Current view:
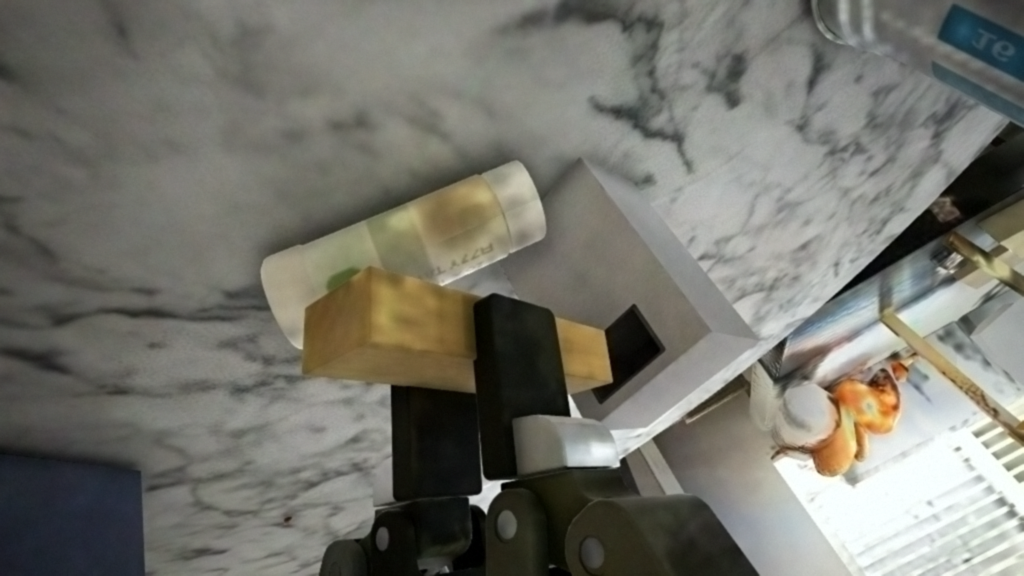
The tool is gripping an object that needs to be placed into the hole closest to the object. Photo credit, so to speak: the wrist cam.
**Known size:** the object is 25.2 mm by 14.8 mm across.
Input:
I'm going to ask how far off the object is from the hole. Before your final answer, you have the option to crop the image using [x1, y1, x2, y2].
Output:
[220, 16, 780, 576]
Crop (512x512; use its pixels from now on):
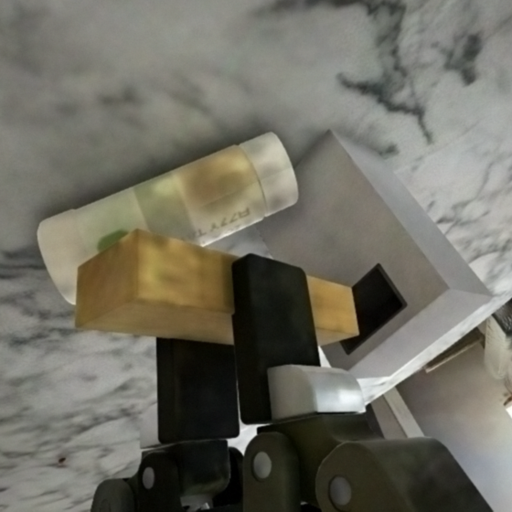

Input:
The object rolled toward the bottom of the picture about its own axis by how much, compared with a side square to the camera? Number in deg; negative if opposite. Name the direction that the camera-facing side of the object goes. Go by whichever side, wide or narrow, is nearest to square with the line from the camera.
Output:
-23

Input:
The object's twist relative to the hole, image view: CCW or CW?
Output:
CW

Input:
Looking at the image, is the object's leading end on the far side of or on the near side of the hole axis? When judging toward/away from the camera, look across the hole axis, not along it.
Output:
near side

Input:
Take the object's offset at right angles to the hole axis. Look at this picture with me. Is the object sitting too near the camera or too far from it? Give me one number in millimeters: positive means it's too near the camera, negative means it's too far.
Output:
+6.1 mm
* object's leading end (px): (323, 321)
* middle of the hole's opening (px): (363, 309)
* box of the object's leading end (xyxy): [290, 287, 360, 353]
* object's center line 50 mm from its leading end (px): (195, 297)
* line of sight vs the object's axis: 39 degrees
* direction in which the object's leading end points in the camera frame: [0.70, 0.21, 0.68]
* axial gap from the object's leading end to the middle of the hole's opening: 30.4 mm
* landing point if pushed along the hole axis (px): (376, 324)
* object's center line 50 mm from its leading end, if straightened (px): (194, 313)
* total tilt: 5 degrees
